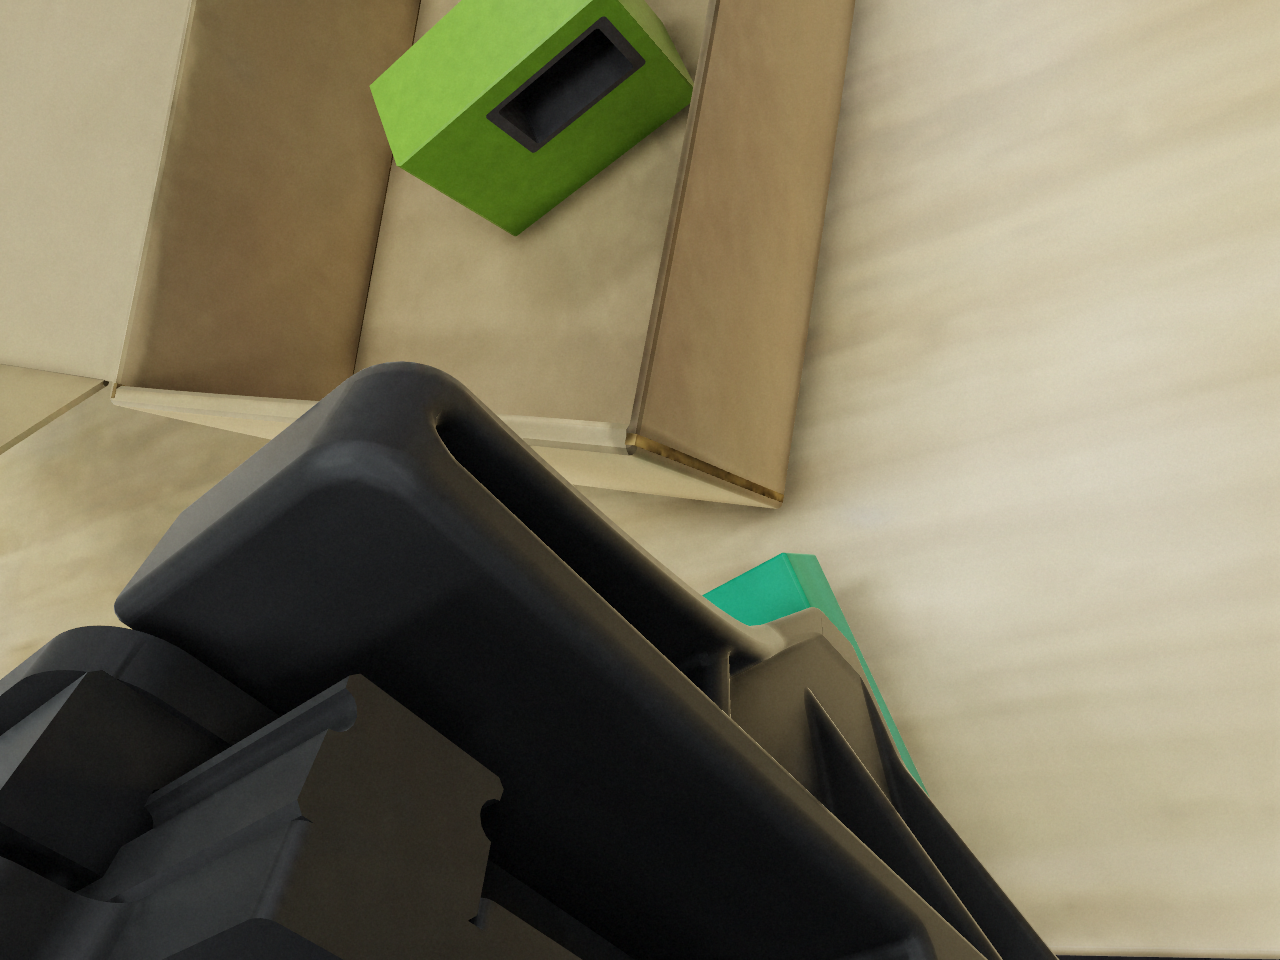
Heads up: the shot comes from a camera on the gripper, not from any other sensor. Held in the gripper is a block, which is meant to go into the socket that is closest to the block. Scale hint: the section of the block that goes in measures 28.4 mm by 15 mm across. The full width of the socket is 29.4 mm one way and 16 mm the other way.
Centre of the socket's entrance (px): (566, 89)
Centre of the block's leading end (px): (736, 585)
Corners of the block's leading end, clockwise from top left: (657, 617), (783, 550), (815, 552), (696, 614)
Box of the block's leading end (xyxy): [657, 550, 815, 617]
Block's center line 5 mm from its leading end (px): (747, 609)
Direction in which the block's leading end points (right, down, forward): [-0.36, -0.87, 0.33]
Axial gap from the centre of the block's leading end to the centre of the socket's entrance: 120.3 mm
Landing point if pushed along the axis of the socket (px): (536, 113)

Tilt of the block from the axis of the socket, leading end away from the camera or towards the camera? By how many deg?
Towards, 1°

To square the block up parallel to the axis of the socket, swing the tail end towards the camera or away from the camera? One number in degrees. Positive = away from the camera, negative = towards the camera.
-1

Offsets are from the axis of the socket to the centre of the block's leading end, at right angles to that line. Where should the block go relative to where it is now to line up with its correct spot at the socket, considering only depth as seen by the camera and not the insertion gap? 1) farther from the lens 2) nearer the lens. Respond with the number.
2

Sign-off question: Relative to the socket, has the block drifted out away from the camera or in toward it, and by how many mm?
Out away from the camera, 2.9 mm

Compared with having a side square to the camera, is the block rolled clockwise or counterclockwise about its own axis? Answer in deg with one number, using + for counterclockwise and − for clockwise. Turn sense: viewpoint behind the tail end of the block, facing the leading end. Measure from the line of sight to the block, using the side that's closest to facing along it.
24

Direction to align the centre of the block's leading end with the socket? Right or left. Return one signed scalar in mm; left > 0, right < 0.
-8.4

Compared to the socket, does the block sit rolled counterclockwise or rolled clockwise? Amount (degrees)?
Counterclockwise, 4°
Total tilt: 1°
